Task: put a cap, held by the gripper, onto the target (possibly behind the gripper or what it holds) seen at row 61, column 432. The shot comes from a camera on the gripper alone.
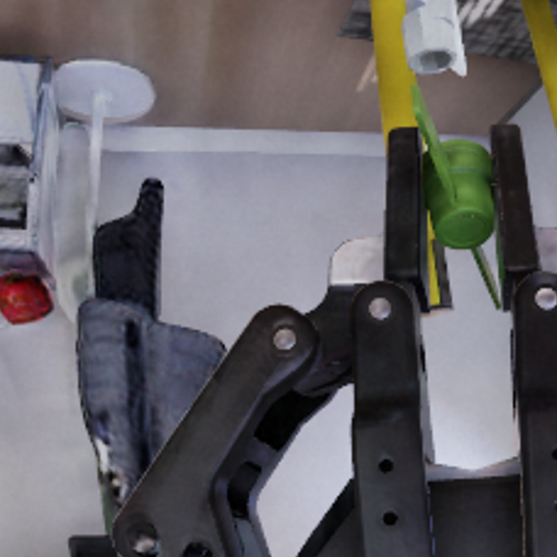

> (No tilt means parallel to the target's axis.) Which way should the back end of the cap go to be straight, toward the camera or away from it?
Away from the camera, by 25.4°.
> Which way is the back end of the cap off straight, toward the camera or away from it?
Toward the camera, by 25.4°.
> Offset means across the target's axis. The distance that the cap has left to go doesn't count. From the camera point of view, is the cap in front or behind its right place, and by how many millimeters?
Behind, 4.7 mm
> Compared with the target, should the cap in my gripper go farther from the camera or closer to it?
It should go closer to the camera.
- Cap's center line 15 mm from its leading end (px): (462, 214)
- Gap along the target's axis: 26.6 mm
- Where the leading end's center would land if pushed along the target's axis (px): (436, 70)
